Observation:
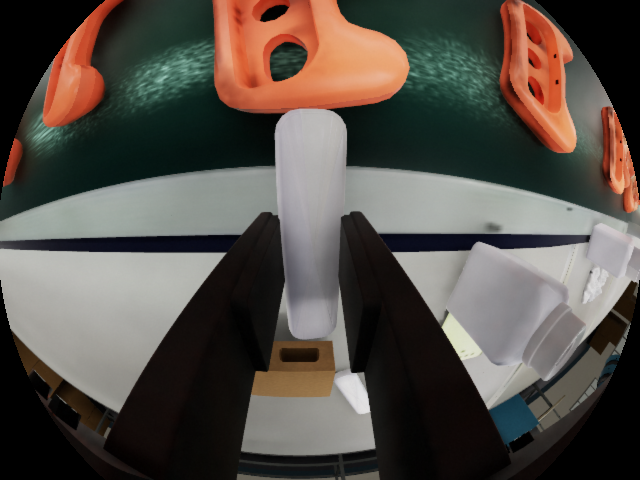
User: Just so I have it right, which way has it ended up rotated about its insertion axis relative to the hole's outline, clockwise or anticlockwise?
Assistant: Anticlockwise

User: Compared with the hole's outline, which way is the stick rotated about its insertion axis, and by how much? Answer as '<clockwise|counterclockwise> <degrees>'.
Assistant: counterclockwise 7

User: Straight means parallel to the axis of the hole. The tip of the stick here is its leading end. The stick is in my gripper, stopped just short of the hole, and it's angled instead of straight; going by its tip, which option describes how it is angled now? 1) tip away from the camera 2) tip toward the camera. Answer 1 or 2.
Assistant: 2

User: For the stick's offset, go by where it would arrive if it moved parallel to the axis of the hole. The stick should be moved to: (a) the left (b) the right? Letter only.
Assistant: a

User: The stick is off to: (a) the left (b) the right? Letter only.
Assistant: b

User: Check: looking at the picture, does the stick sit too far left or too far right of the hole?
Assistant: Too far right

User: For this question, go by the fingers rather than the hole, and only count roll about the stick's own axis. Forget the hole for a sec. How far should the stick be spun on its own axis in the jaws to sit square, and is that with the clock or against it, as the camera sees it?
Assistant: 10 degrees with the clock

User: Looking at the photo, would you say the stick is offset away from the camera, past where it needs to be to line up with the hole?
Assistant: No

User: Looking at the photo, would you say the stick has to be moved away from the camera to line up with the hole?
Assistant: Yes
